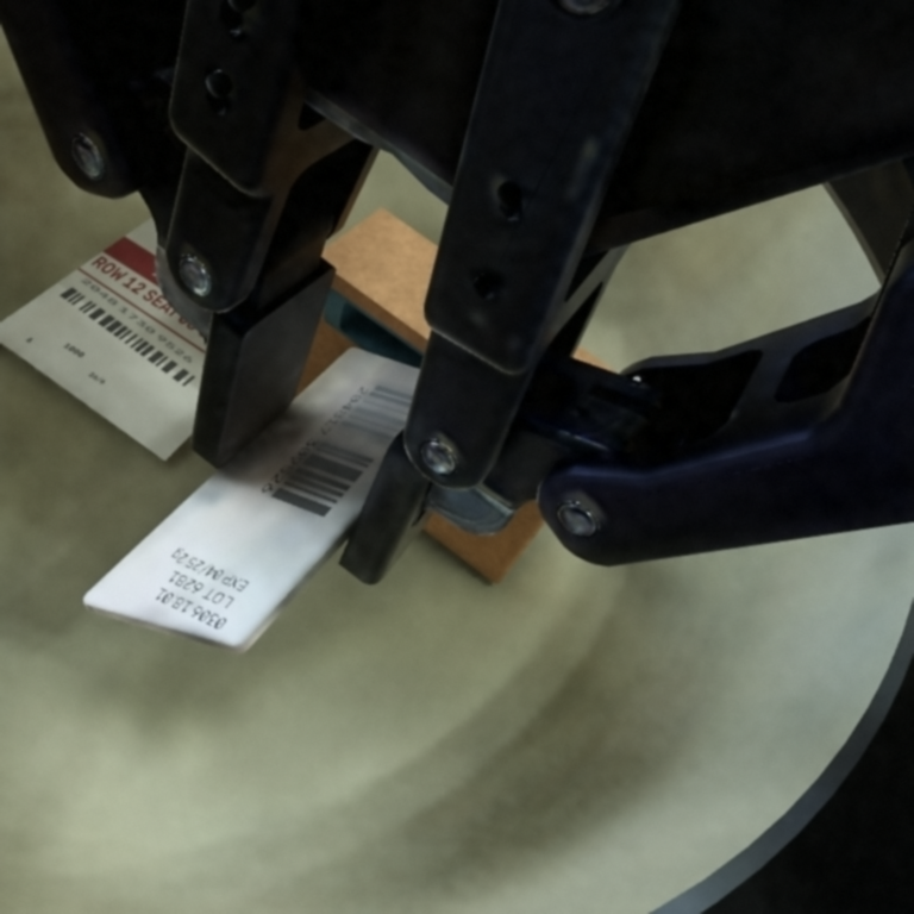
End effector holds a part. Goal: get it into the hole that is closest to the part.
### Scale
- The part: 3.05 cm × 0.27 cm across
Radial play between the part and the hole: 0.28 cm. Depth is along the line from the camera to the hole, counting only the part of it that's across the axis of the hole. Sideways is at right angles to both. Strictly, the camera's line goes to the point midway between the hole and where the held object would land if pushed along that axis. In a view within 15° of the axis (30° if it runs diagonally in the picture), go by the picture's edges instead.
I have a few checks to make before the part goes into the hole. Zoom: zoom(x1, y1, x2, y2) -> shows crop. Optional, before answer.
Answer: zoom(0, 200, 560, 760)
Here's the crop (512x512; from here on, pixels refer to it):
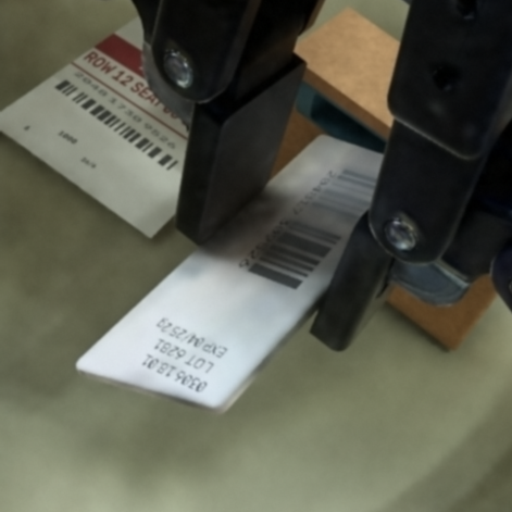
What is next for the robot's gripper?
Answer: Twist the part 24° clockwise, as seen from its tail end. Then guide it straight in.
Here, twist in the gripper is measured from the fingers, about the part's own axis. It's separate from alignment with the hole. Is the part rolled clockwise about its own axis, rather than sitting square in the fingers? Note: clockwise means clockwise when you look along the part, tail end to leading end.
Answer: No
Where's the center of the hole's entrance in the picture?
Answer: [376, 151]
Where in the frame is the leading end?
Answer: [376, 155]
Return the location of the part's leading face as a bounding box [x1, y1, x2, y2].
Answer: [321, 132, 436, 179]
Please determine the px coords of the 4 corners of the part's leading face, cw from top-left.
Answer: [321, 132], [436, 169], [436, 179], [323, 141]
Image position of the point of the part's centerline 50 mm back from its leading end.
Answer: [218, 309]
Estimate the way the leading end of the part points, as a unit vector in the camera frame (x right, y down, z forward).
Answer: [0.53, -0.61, 0.59]
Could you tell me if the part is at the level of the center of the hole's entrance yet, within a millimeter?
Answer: Yes
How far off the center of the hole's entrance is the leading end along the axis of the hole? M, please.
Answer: 0.0008 m
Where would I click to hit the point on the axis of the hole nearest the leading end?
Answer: [374, 153]
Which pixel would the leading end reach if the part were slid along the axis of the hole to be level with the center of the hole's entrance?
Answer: [379, 153]
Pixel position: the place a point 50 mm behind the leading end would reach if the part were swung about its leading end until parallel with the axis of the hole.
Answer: [215, 307]
